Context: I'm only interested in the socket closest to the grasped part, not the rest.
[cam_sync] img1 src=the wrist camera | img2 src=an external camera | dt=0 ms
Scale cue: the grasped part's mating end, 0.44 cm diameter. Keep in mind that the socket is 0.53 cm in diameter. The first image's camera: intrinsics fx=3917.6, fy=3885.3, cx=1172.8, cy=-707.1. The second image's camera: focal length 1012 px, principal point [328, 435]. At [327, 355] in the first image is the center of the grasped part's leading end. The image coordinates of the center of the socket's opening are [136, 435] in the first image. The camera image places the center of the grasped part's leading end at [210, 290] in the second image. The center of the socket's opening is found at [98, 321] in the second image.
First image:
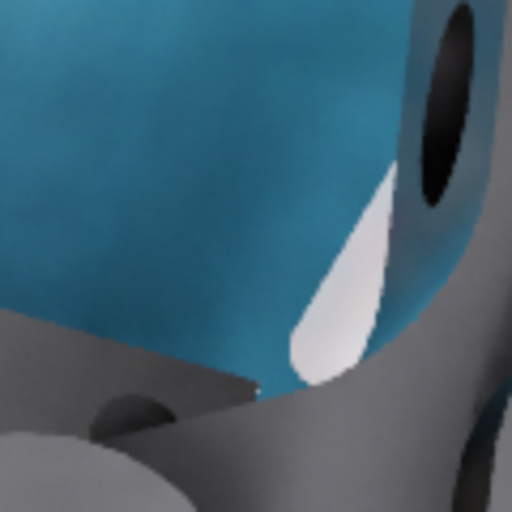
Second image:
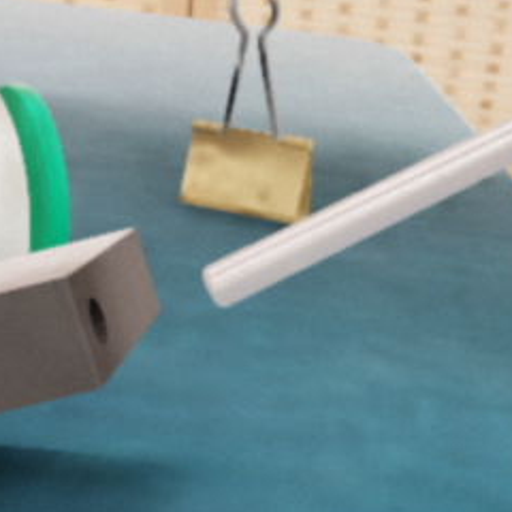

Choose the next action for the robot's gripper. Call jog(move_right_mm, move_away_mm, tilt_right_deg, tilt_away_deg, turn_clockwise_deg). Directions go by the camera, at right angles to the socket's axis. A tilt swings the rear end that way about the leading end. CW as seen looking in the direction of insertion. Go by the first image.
jog(-7.0, -0.1, 0, 12, 0)
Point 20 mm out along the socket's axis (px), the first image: [246, 231]
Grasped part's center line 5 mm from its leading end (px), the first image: [349, 318]
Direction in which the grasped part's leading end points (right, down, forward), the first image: [-0.39, 0.59, 0.71]
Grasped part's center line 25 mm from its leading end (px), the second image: [438, 177]
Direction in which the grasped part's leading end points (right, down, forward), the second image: [-0.90, 0.42, 0.10]
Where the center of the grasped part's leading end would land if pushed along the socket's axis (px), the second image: [79, 322]
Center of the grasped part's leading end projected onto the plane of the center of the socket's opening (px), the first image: [248, 491]
